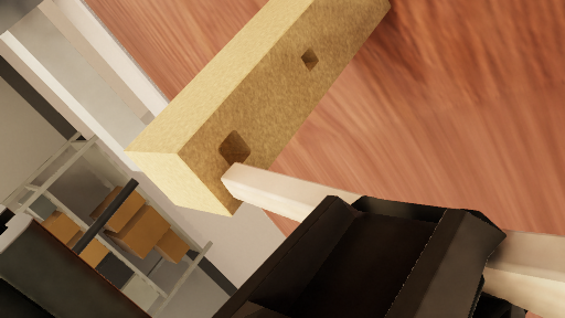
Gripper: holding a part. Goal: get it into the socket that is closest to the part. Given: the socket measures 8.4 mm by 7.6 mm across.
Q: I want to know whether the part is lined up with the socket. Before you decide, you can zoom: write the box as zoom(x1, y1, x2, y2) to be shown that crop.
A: zoom(190, 90, 370, 270)
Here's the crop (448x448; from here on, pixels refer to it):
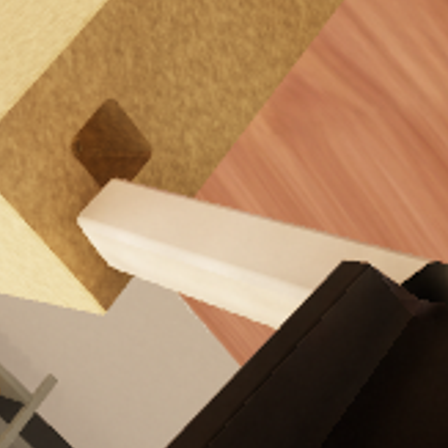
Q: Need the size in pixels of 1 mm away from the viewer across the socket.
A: 7.9
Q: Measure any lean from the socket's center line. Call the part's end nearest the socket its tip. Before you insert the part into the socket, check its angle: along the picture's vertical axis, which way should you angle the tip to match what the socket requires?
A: Down
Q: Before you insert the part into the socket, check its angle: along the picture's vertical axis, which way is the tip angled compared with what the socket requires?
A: Up
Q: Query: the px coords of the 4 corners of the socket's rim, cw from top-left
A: (110, 93), (155, 151), (114, 203), (66, 146)
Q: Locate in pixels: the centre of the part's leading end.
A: (111, 221)
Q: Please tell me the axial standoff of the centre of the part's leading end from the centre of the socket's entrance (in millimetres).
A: 2.1 mm
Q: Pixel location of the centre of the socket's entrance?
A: (112, 148)
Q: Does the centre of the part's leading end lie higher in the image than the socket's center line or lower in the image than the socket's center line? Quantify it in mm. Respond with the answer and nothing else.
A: Lower, 7.4 mm
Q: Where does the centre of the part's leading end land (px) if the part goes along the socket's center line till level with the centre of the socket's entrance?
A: (99, 220)
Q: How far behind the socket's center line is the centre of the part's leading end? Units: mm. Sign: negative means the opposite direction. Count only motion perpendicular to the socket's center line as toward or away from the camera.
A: -1.0
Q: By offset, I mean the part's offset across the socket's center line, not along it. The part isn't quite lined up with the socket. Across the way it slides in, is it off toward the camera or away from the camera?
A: toward
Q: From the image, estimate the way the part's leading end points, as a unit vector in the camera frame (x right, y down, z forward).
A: [-0.62, -0.15, 0.77]
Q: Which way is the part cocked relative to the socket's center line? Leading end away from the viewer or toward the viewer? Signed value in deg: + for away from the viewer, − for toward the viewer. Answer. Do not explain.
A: 2
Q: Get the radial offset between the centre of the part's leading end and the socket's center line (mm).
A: 7.5 mm
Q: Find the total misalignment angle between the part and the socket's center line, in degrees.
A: 7°
